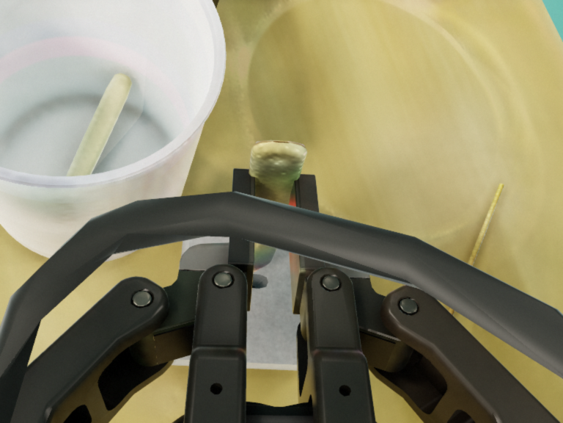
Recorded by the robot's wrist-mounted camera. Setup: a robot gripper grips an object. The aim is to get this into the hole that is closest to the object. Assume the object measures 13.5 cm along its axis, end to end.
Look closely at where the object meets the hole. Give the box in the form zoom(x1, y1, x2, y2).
zoom(210, 220, 310, 320)
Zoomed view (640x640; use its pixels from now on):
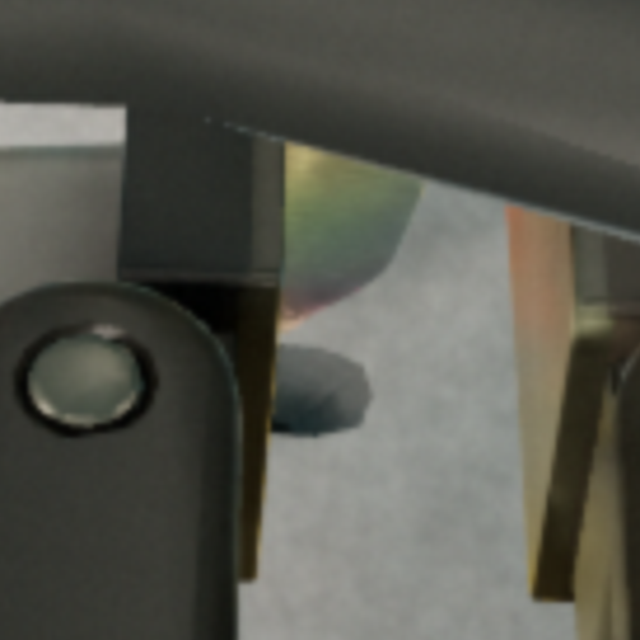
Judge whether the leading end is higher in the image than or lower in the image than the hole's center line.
Higher
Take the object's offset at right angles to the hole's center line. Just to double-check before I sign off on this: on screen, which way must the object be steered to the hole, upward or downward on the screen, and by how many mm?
Downward, 3.5 mm
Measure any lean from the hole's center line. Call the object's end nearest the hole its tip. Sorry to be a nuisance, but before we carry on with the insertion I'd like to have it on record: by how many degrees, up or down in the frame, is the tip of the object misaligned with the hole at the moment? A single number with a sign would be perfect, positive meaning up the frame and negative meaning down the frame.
-2°
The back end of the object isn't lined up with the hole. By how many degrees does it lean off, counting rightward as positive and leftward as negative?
-9°
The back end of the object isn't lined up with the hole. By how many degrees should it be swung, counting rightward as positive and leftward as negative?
+9°
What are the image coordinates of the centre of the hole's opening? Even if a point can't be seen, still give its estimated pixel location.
(260, 387)
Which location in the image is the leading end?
(280, 331)
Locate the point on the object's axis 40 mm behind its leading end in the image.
(315, 177)
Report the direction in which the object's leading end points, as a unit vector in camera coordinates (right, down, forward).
[-0.11, 0.36, 0.93]
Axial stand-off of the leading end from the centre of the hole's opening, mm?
4.5 mm
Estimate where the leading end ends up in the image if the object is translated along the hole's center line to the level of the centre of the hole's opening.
(268, 343)
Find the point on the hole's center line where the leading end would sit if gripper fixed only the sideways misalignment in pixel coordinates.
(272, 376)
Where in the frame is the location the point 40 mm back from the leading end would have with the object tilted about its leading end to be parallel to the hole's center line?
(407, 206)
